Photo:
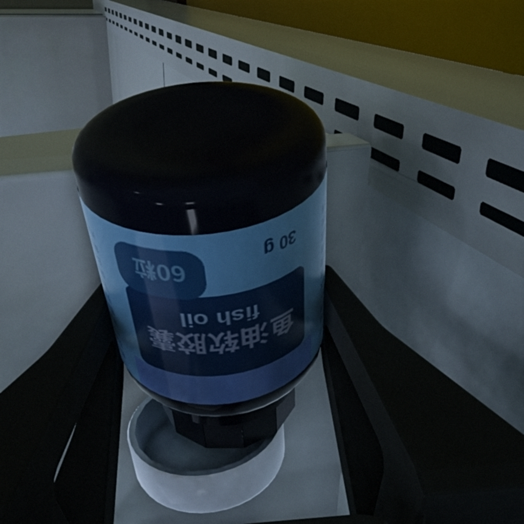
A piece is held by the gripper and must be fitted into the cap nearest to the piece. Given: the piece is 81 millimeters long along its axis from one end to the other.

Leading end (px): x=230, y=393
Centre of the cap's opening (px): x=205, y=418
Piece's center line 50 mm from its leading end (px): x=213, y=249
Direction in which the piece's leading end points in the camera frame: [0.05, 0.79, 0.61]
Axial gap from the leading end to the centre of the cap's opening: 4.4 mm
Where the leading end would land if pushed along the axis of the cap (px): x=231, y=406
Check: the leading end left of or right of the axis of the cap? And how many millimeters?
Right, 7.7 mm
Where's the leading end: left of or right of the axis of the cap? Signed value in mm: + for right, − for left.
7.7
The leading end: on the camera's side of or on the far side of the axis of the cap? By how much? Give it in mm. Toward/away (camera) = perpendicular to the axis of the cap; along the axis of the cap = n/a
Far side, 3.5 mm
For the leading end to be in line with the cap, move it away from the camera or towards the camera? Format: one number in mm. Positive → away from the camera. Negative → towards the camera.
-3.5
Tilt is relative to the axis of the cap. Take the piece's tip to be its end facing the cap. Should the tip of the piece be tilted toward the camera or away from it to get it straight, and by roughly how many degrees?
Toward the camera, 11°
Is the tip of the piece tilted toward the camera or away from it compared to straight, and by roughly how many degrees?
Away from the camera, 11°
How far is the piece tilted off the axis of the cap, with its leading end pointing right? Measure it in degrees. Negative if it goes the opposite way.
0
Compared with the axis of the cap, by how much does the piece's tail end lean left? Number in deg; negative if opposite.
0
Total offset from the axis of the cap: 8.4 mm
